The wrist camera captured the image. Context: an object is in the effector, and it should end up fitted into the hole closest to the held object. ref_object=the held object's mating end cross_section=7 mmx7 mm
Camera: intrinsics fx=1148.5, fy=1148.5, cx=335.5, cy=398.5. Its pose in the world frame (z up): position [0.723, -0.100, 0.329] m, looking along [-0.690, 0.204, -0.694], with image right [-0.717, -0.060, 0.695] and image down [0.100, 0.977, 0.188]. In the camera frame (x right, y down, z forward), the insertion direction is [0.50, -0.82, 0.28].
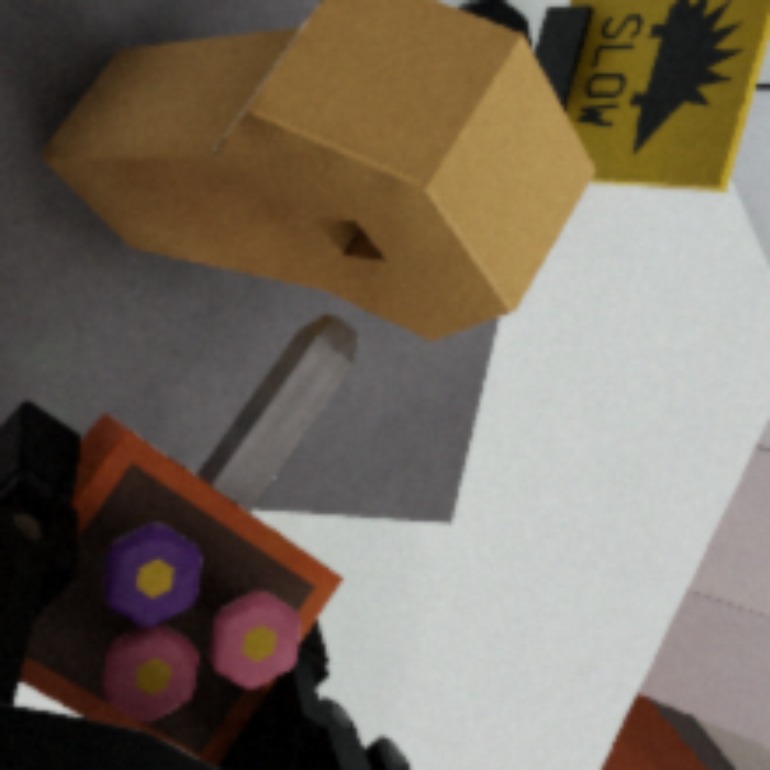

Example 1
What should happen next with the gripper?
Tilt the object's back end 3° to the right and 10° nearer to the camera, pivoting on its leading end. Twist it 21° clockwise, as seen from its back end. Shift the object 5.3 mm to the left and 1.9 mm nearer to the camera. Then guide it straight in.
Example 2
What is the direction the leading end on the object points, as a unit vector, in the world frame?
[-0.57, -0.81, 0.16]
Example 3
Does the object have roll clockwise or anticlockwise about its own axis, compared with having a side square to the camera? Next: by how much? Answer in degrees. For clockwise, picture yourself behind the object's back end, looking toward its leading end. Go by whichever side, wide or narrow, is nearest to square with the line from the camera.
Unclear from this view: somewhere between 44° clockwise and 11° clockwise. A closer look or another angle would help.
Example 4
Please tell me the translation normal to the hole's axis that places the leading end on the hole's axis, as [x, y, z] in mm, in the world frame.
[4.1, -3.3, -2.0]
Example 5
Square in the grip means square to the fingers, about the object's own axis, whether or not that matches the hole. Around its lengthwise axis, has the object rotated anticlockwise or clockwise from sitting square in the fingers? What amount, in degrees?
Can't tell exactly from this view: probably between 3° clockwise and 29° anticlockwise. I'd look again from closer, or from another side.
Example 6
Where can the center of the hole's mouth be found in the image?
(349, 238)
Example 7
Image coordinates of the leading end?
(342, 323)
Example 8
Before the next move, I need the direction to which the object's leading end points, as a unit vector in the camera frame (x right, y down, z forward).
[0.57, -0.82, 0.12]
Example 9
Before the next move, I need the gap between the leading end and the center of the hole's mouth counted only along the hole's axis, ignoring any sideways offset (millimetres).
10.2 mm
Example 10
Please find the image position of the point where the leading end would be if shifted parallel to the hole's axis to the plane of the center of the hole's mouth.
(379, 264)
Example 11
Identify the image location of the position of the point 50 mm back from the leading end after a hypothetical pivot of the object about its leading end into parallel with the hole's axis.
(139, 648)
